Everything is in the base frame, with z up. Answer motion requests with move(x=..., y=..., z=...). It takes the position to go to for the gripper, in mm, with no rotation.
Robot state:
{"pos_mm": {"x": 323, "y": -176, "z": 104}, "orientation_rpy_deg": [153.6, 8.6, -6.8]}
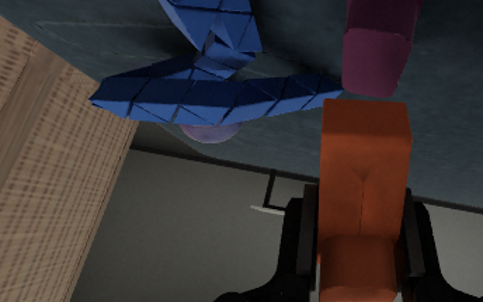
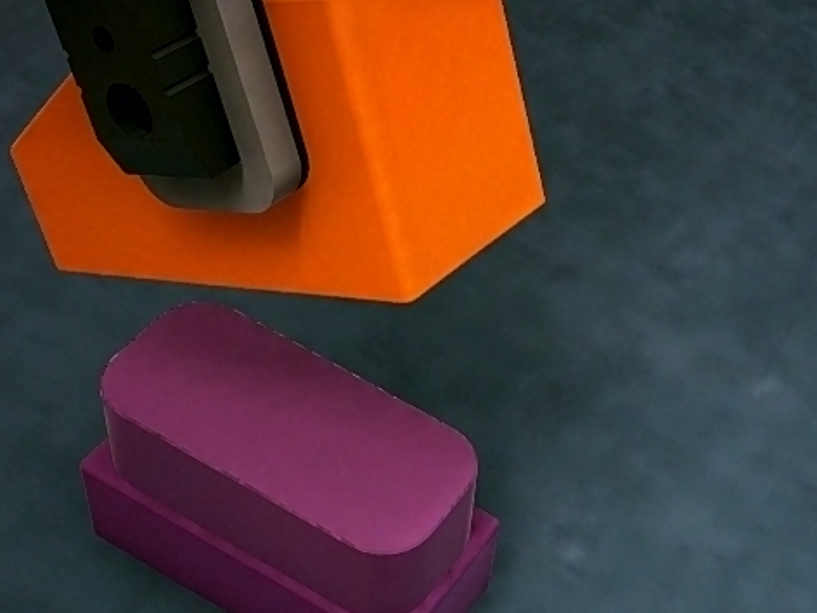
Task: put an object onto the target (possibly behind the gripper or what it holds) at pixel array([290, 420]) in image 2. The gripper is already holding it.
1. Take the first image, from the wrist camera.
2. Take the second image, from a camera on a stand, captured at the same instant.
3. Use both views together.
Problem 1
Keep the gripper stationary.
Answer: move(x=323, y=-176, z=104)

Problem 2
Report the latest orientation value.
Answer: [153.6, 8.6, -6.8]
